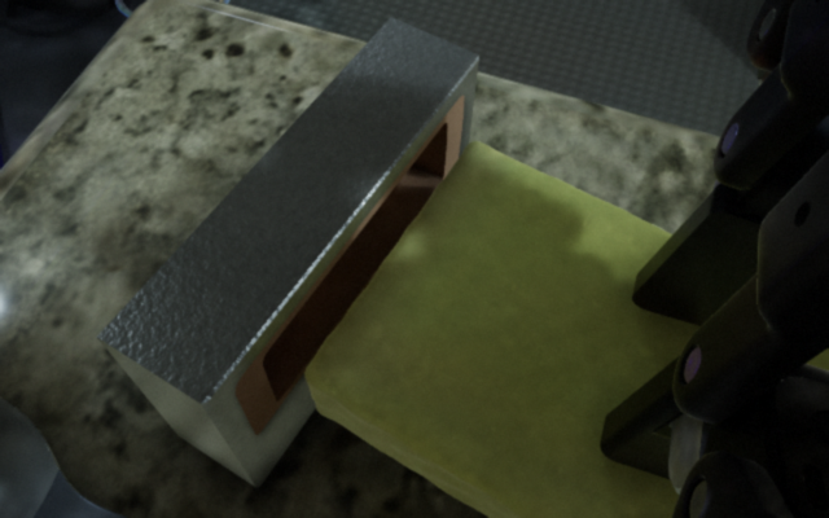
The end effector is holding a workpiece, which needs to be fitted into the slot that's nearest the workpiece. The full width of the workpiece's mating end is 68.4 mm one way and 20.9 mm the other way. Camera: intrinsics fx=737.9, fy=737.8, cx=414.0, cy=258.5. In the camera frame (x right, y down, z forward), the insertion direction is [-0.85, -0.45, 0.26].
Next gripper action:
Twist the workpiece 3 deg clockwise, as seen from its back end. Shift the workpiece 1 mm down in the image and 4 mm closer to the camera. Then push it straight in.
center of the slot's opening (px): [366, 255]
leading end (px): [393, 266]
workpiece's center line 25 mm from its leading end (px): [492, 319]
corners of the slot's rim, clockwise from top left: [449, 117], [444, 178], [277, 403], [260, 360]
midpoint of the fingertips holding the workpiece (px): [672, 381]
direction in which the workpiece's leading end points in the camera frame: [-0.85, -0.46, 0.26]
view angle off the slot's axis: 72 deg

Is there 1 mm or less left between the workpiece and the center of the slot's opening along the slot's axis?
no
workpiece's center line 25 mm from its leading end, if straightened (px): [493, 319]
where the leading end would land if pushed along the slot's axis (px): [372, 255]
